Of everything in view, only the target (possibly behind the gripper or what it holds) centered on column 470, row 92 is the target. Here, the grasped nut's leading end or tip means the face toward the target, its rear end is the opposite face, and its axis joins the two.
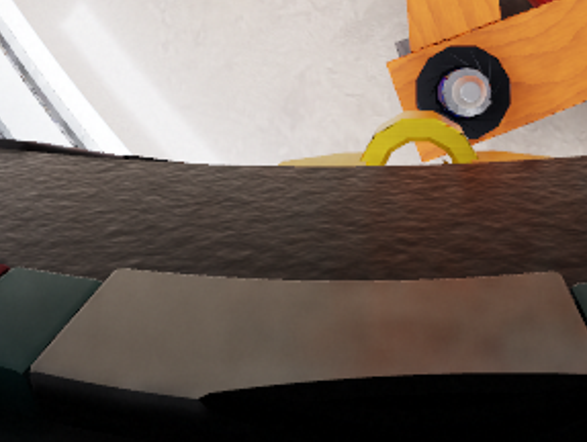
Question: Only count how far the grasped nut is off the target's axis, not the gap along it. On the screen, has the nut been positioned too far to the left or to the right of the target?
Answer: It has been positioned too far to the left.
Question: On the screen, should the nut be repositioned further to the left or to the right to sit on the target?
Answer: It should be repositioned further to the right.
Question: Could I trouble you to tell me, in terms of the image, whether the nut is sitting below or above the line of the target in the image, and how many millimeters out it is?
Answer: Below, 14.9 mm
